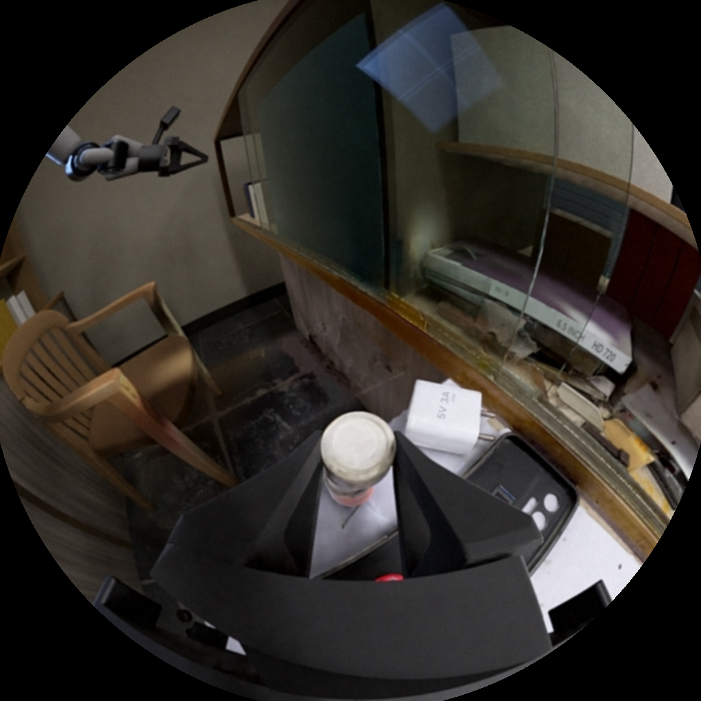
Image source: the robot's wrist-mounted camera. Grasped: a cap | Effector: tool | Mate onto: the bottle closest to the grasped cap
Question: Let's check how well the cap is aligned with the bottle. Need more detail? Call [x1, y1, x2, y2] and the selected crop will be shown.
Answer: [270, 380, 410, 520]
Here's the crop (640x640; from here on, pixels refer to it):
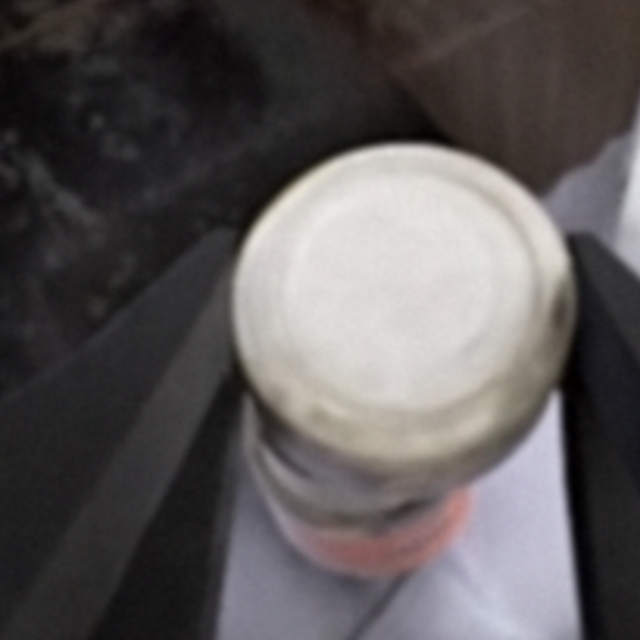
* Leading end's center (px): (402, 346)
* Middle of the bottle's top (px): (352, 383)
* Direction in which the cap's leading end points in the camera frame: [0.03, 0.73, 0.68]
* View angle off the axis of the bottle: 22.5°
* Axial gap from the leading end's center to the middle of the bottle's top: 16.5 mm
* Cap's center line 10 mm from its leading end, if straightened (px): (396, 303)
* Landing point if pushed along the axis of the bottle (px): (411, 403)

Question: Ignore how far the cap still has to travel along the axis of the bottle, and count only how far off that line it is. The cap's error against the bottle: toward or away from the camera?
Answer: Toward

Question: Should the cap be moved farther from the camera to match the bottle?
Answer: Yes

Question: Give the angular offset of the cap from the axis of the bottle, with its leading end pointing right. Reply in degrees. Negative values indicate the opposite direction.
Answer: -3.0

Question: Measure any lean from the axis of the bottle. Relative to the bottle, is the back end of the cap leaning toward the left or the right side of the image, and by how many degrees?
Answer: Toward the right side, 3.0 degrees
